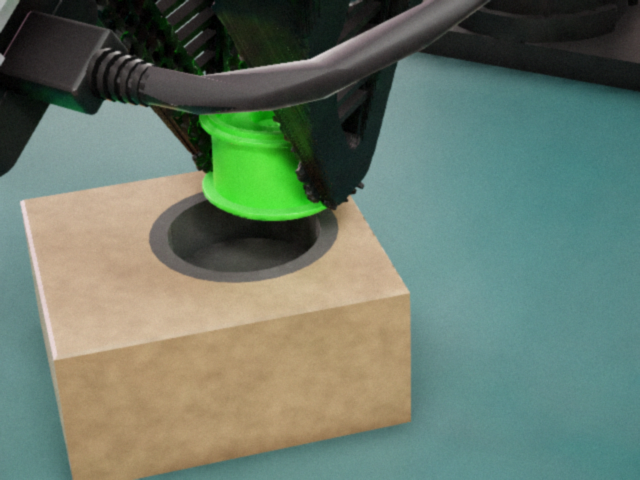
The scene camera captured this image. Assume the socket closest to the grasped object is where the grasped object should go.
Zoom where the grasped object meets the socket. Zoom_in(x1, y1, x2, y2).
zoom_in(70, 50, 410, 390)
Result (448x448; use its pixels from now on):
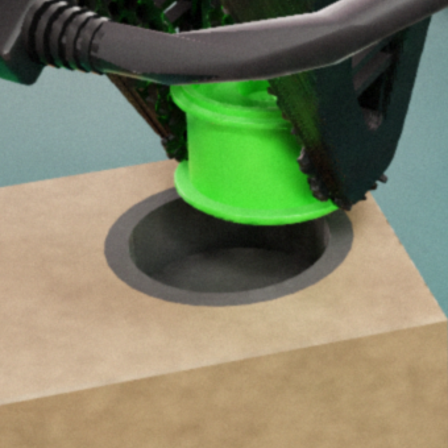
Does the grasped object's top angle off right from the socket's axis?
yes
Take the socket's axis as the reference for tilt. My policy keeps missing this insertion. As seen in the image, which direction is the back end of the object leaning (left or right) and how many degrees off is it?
Right, 2 degrees
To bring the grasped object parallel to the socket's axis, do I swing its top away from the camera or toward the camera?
toward
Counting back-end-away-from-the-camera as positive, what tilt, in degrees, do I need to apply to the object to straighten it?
-3 degrees
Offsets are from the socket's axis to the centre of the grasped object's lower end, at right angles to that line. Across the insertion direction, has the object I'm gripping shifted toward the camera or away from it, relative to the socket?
It has shifted away from the camera.
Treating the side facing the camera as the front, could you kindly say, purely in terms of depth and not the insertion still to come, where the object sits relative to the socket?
Behind it
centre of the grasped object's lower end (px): (270, 185)
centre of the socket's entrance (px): (229, 238)
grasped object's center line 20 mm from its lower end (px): (267, 83)
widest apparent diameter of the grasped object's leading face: 189 px
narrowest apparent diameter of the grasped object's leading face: 85 px
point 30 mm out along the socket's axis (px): (217, 88)
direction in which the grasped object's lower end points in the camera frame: [0.01, 0.88, 0.48]
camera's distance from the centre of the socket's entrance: 34.4 cm
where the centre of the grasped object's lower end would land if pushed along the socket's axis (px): (272, 214)
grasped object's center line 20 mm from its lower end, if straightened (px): (264, 86)
